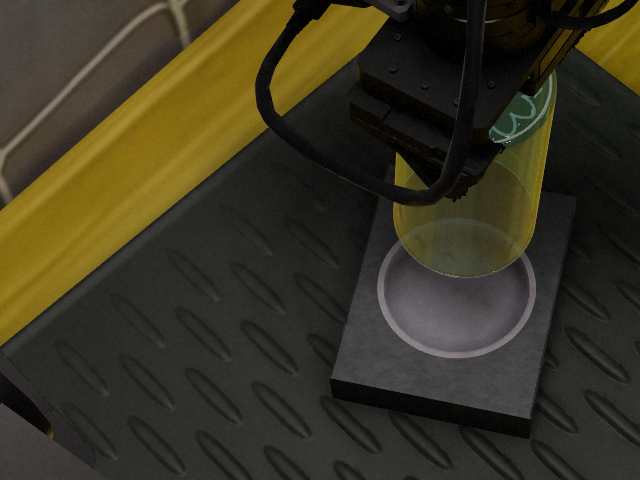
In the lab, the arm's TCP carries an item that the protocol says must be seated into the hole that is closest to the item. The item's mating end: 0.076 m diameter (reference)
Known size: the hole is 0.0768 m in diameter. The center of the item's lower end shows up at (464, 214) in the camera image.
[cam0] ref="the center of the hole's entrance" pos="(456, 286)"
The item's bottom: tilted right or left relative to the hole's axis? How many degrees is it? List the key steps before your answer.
Bottom at (464, 214)
20 mm back along its center line: (466, 196)
If it were straight, that would be at (464, 195)
The difference has a component of 1.7 px right
At about 1.92 px/mm, that's 1.7 / 1.92 = 0.9 mm
Its rear end leans asin(0.9 / 20) = 3° that way, so its bottom points left
=> Left, 3°
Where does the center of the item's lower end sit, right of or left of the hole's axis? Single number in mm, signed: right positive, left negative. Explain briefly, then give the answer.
Bottom at (464, 214), hole at (456, 286)
Gap along the axis ≈ 10.4 mm
Pushed straight in, it lands at (464, 224)
Its miss has a component of 7.6 px right
Scale that way ≈ 1.88 px/mm
Offset = 7.6 / 1.88 = 4.0 mm
=> 4.0
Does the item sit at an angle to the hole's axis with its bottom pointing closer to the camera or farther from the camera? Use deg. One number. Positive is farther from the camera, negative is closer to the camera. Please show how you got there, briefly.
Bottom at (464, 214)
20 mm back along its center line: (466, 196)
If it were straight, that would be at (464, 195)
The difference has a component of 1.8 px closer to the camera
At about 1.64 px/mm, that's 1.8 / 1.64 = 1.1 mm
Its rear end leans asin(1.1 / 20) = 3° that way, so its bottom points farther from the camera
=> 3
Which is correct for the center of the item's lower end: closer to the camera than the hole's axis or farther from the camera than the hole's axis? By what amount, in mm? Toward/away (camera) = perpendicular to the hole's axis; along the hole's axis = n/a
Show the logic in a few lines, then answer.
Bottom at (464, 214), hole at (456, 286)
Gap along the axis ≈ 10.4 mm
Pushed straight in, it lands at (464, 224)
Its miss has a component of 62.4 px farther from the camera
Scale that way ≈ 1.64 px/mm
Offset = 62.4 / 1.64 = 38.0 mm
=> Farther, 38.0 mm
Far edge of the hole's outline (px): (456, 223)
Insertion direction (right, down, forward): [0.08, 0.49, 0.87]
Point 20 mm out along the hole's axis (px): (456, 268)
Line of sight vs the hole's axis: 28°
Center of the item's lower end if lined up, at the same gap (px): (456, 277)
